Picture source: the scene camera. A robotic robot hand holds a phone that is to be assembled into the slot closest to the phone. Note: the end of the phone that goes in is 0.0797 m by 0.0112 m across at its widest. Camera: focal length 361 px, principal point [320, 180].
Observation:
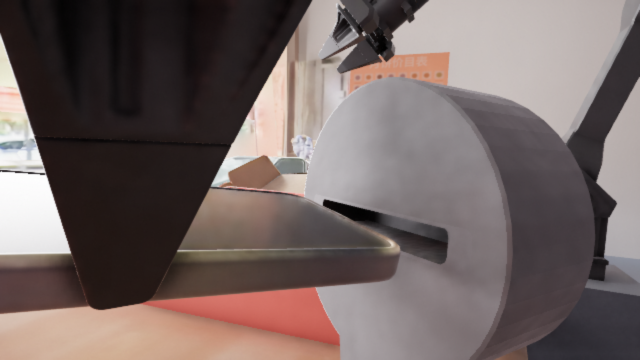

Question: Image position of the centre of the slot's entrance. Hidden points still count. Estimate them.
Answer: [371, 225]

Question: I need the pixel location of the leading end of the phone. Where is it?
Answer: [342, 227]

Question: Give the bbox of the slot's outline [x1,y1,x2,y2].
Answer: [322, 198, 448, 266]

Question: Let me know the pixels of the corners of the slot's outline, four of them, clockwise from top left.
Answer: [323, 198], [448, 229], [446, 266], [322, 222]

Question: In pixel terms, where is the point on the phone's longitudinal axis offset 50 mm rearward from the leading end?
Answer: [223, 224]

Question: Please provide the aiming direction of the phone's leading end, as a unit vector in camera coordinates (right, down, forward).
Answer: [0.83, 0.09, 0.55]

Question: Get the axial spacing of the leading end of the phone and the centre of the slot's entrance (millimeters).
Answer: 15.6 mm

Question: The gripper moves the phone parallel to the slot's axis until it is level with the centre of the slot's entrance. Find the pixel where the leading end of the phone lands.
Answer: [372, 225]

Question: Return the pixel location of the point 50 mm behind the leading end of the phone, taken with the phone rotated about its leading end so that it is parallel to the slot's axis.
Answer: [221, 237]

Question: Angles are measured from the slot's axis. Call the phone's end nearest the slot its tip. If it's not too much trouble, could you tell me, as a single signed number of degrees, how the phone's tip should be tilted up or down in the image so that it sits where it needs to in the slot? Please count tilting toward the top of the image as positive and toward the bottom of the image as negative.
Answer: +5°

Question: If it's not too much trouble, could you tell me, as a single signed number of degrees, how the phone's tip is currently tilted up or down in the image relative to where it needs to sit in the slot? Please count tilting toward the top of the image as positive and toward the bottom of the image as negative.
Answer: -5°

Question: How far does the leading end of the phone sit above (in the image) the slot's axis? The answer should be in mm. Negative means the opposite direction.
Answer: 0.1

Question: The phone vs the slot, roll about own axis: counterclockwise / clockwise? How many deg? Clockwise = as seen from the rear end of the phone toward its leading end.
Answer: Clockwise, 7°

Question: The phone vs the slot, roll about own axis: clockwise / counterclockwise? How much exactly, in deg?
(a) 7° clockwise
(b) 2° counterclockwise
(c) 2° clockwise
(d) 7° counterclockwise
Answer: a

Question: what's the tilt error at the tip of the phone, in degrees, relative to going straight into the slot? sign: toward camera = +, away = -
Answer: -3°

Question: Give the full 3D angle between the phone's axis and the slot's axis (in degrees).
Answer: 6°
